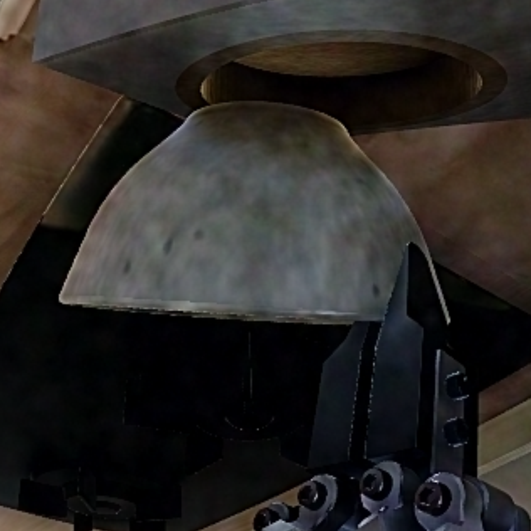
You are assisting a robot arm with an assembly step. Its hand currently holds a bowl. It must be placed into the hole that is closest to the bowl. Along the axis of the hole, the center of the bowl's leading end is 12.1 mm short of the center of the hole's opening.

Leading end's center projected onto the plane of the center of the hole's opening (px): (266, 92)
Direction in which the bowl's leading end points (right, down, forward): [0.03, -0.98, 0.17]
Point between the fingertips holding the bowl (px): (409, 241)
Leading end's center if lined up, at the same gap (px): (342, 130)
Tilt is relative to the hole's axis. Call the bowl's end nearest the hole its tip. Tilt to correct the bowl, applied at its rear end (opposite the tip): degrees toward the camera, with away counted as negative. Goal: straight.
-5°
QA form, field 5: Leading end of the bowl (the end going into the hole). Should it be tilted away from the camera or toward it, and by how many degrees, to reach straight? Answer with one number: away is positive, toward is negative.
-5°
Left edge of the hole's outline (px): (202, 96)
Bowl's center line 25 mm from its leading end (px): (260, 210)
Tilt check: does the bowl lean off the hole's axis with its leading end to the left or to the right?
Right
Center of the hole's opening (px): (341, 92)
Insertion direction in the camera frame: [-0.04, -1.00, 0.08]
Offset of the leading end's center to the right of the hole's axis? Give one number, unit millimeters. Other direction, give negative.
-23.4
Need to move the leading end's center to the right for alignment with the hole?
Yes
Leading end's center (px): (266, 130)
